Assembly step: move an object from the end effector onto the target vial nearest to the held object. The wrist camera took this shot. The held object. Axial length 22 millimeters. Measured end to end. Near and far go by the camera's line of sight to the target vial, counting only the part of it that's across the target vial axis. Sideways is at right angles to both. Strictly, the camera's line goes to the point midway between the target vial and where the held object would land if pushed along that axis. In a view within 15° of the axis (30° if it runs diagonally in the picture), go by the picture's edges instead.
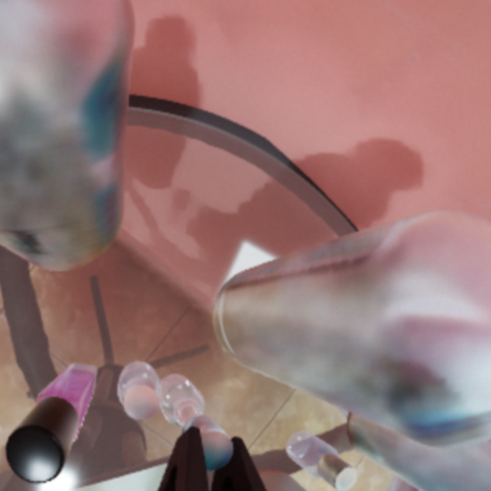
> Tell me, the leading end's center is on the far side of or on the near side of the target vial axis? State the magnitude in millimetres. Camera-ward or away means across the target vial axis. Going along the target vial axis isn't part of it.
Far side, 3.2 mm

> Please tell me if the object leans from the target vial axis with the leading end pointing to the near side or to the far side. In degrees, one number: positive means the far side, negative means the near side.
1

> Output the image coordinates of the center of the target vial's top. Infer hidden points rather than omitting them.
(189, 415)

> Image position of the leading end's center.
(200, 433)

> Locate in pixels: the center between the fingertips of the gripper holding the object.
(209, 437)

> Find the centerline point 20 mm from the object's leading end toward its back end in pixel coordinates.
(211, 449)

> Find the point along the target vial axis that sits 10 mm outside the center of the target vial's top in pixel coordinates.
(192, 421)

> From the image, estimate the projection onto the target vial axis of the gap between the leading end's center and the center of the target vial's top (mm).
19.4 mm

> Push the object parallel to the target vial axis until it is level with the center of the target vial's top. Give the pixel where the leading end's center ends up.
(192, 420)
